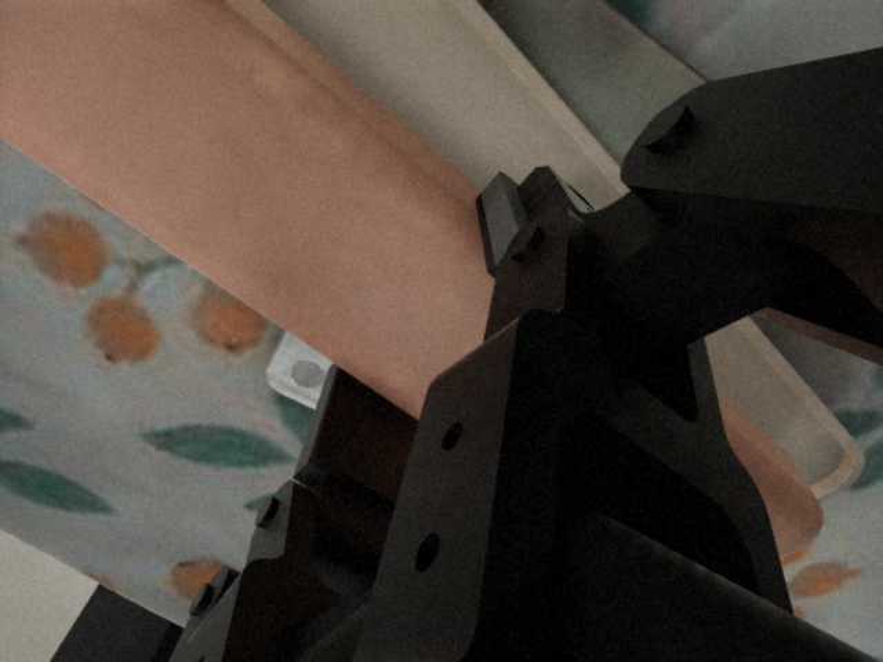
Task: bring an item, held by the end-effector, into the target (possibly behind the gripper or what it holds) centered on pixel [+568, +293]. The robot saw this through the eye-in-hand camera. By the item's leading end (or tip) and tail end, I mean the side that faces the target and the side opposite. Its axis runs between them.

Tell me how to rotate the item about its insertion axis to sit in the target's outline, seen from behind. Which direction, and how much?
Clockwise, 5 degrees
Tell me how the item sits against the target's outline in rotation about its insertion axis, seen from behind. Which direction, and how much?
Counterclockwise, 5 degrees
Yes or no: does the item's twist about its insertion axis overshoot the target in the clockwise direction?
No
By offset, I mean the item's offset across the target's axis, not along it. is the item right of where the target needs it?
no
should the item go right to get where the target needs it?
yes
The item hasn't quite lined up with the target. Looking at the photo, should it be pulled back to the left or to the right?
It should be pulled back to the right.
